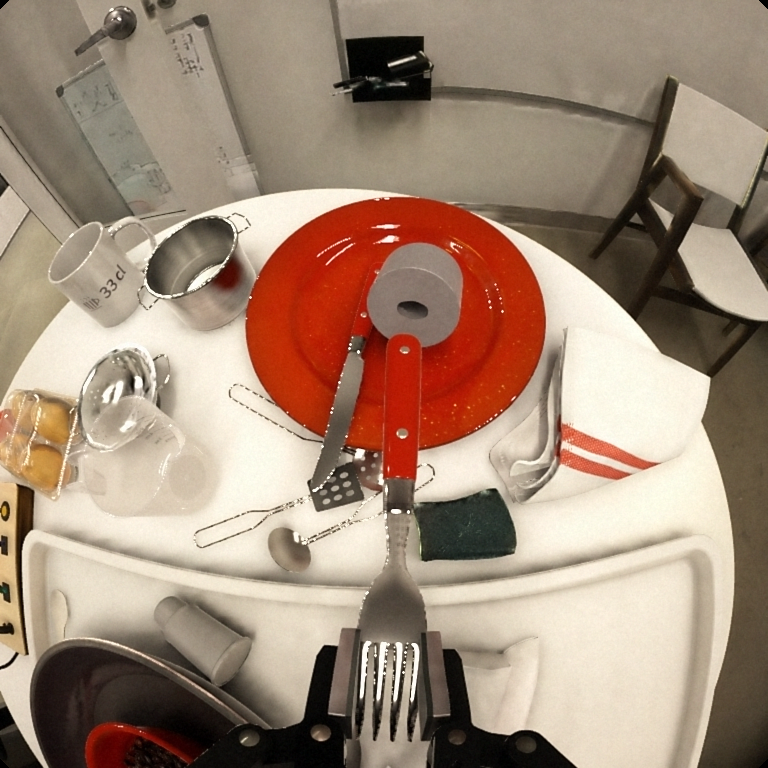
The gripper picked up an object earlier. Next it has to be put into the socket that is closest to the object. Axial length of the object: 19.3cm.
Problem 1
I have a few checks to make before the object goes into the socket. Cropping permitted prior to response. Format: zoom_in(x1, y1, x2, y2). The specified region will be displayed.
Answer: zoom_in(320, 280, 510, 470)
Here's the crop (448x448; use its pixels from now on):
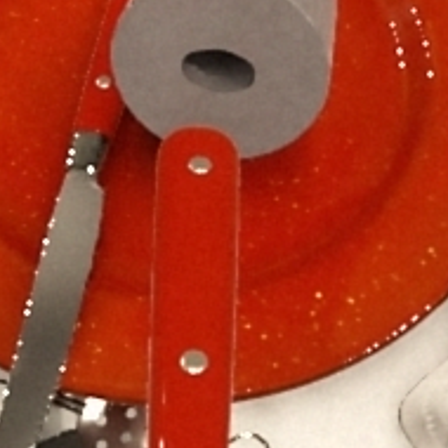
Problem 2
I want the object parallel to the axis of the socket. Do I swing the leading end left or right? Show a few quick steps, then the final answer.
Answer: Leading end at [199, 132]
50 mm back along its center line: [193, 302]
If it were straight, that would be at [152, 280]
The difference has a component of 45.6 px right
At about 5.12 px/mm, that's 45.6 / 5.12 = 8.9 mm
Its tail end leans asin(8.9 / 50) = 10° that way, so its leading end points left
Answer: Right
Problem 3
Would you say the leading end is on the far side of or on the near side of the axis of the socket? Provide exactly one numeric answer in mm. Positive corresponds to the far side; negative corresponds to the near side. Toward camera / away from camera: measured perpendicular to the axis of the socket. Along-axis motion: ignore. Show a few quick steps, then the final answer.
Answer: Leading end at [199, 132], socket at [218, 71]
Gap along the axis ≈ 35.1 mm
Pushed straight in, it lands at [222, 57]
Its miss has a component of 14.1 px to the near side
Scale that way ≈ 3.13 px/mm
Offset = 14.1 / 3.13 = 4.5 mm
Answer: -4.5
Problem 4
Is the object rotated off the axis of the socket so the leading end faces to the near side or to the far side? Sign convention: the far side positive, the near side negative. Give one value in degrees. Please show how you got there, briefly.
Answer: If it were straight, the object would be seen about 37° from end-on
It's seen about 42° from end-on
Its tail end leans 42 - 37 = 5° to the far side, so its leading end points to the near side
Answer: -5
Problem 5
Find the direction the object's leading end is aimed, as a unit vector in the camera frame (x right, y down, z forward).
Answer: [0.06, -0.76, 0.65]
